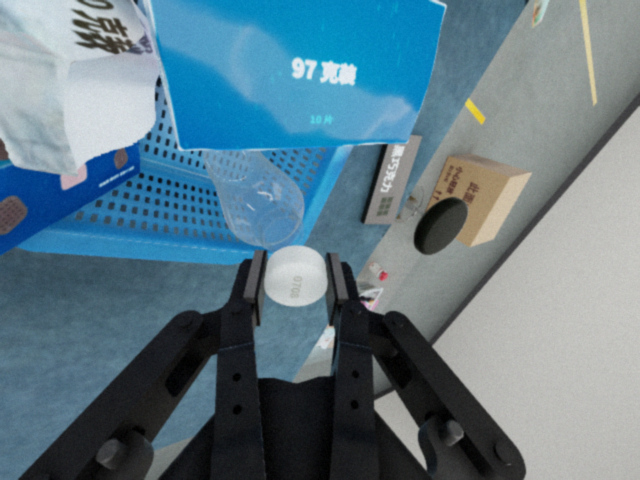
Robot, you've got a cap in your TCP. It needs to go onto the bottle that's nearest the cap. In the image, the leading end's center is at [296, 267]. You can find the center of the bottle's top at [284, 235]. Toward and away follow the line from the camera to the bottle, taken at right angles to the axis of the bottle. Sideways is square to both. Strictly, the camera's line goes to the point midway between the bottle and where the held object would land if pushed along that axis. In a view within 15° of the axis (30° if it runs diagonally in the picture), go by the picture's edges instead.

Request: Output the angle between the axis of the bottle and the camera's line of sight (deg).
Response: 40 degrees
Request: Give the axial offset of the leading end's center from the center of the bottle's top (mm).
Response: 20.4 mm
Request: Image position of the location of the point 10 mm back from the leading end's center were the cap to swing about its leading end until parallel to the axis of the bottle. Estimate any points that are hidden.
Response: [303, 277]
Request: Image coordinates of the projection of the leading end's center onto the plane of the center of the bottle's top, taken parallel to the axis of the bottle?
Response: [284, 248]
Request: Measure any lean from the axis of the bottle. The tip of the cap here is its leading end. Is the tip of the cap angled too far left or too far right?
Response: Too far right
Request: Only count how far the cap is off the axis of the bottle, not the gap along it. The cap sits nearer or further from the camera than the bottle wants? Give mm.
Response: Further, 9.5 mm.
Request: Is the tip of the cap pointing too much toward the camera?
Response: No
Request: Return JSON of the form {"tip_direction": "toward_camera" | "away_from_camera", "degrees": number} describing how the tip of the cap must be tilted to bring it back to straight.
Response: {"tip_direction": "toward_camera", "degrees": 10}
